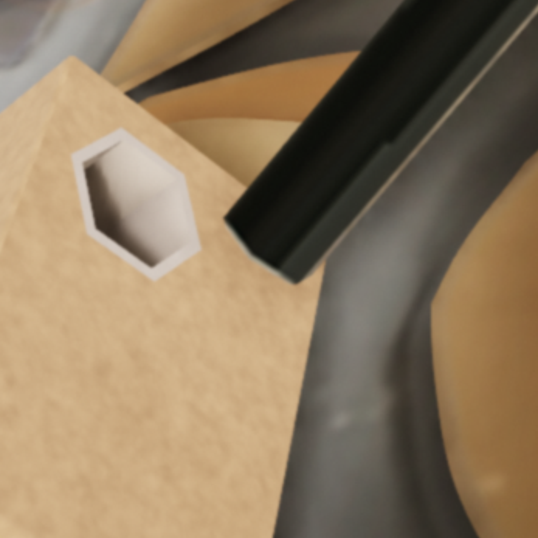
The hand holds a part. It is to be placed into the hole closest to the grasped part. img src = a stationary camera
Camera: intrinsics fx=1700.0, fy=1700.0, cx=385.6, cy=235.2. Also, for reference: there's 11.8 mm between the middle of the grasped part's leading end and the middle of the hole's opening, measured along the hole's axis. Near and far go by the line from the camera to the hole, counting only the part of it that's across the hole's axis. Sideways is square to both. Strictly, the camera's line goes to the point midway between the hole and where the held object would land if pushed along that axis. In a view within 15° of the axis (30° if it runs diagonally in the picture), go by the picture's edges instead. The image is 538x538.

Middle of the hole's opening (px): [137, 203]
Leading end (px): [263, 252]
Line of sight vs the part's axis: 72 degrees
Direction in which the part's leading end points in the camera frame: [-0.63, 0.73, 0.26]
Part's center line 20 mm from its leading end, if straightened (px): [444, 134]
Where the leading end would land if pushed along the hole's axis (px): [169, 313]
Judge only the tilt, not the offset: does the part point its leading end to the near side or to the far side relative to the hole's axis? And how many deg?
Near side, 20 degrees
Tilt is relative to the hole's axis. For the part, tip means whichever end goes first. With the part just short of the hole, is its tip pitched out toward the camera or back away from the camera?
Out toward the camera
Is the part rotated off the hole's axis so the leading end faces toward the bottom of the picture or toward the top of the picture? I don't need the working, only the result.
Down
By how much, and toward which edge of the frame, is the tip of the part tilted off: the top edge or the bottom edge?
15° toward the bottom edge
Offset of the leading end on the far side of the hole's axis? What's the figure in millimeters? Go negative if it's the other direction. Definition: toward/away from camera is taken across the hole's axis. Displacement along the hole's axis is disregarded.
-4.7
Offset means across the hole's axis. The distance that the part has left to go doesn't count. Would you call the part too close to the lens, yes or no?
Yes
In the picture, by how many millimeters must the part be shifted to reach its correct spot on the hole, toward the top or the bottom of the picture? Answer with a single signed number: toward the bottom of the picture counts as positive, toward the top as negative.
-9.2 mm
